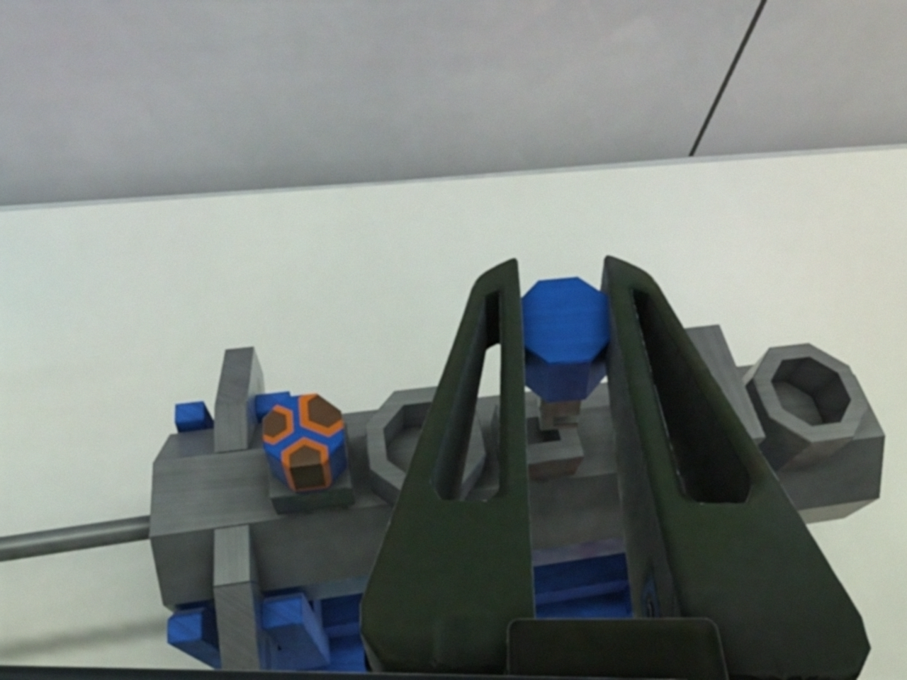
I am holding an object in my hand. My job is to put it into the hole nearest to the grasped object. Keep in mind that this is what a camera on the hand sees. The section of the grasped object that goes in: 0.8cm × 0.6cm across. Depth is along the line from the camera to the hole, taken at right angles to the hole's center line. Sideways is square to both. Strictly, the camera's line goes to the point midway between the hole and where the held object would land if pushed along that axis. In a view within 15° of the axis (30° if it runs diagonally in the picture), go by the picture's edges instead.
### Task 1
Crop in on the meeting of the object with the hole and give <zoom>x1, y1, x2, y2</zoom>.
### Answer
<zoom>470, 350, 640, 520</zoom>
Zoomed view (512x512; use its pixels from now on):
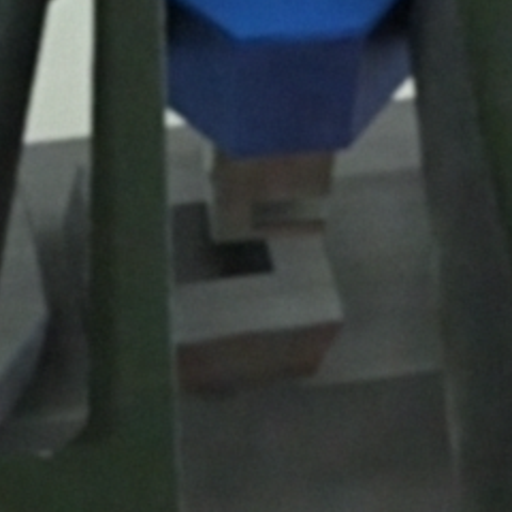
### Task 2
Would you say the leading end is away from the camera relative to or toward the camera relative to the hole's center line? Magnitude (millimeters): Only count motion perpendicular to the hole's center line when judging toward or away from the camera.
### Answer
Toward, 2 mm
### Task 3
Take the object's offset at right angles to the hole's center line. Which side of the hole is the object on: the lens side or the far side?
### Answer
the lens side
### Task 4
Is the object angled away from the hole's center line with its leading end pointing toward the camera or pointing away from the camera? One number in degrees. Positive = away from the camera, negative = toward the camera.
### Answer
+6.4
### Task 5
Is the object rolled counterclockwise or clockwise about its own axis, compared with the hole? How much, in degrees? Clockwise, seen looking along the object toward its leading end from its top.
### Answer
Clockwise, 6.8 deg
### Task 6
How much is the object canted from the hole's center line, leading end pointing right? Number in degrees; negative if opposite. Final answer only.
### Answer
+7.6
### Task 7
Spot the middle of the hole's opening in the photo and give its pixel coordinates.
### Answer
[210, 240]
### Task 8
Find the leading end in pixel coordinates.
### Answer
[264, 200]
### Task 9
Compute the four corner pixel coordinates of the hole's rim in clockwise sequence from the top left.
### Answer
[146, 207], [255, 193], [276, 273], [164, 288]
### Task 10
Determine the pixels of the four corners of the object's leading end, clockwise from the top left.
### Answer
[203, 165], [315, 156], [326, 235], [212, 244]
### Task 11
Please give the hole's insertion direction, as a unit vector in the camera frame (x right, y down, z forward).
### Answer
[-0.06, 0.51, 0.86]
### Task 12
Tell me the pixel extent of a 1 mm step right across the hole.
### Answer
13.1
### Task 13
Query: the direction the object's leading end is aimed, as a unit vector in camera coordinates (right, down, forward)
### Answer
[0.10, 0.47, 0.88]
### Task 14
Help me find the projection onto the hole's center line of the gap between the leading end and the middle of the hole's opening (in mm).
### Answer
14 mm
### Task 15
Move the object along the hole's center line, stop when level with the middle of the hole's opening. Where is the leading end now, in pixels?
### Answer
[229, 278]
